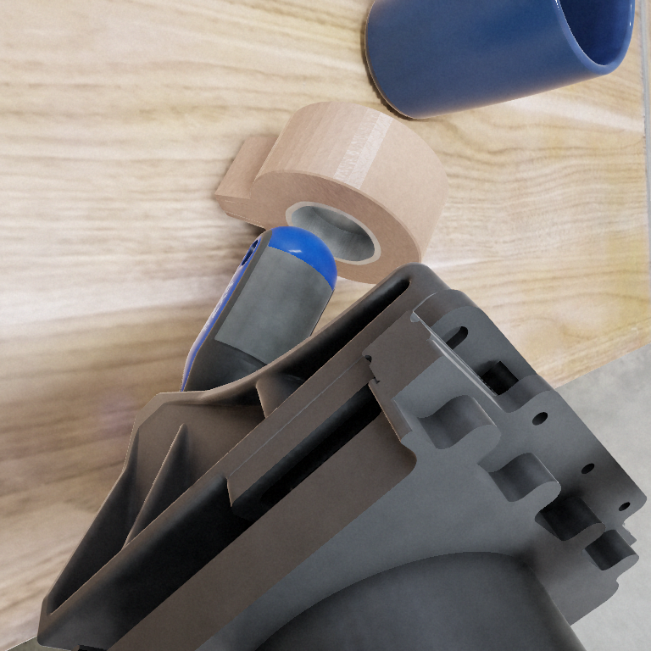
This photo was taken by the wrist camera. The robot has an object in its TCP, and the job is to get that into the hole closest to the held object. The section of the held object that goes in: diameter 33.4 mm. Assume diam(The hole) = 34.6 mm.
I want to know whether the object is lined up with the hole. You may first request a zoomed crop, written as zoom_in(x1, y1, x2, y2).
zoom_in(130, 90, 450, 410)
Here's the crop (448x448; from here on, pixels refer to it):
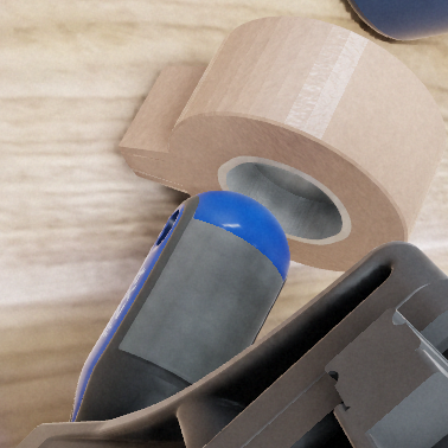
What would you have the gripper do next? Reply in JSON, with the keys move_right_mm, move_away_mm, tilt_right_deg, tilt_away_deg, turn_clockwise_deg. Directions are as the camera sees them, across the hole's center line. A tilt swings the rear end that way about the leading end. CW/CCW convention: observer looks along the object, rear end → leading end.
{"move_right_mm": 7.5, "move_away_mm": 5.8, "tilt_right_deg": 2, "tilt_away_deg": 0, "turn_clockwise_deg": 0}
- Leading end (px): (250,207)
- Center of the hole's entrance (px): (283,203)
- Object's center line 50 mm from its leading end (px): (161,373)
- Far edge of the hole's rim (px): (270,227)
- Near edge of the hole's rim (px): (298,175)
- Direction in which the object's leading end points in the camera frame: [0.42, -0.85, 0.31]
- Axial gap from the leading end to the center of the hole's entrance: 8.5 mm
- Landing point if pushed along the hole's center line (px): (263,181)
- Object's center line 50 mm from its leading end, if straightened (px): (167,375)
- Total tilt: 2 degrees
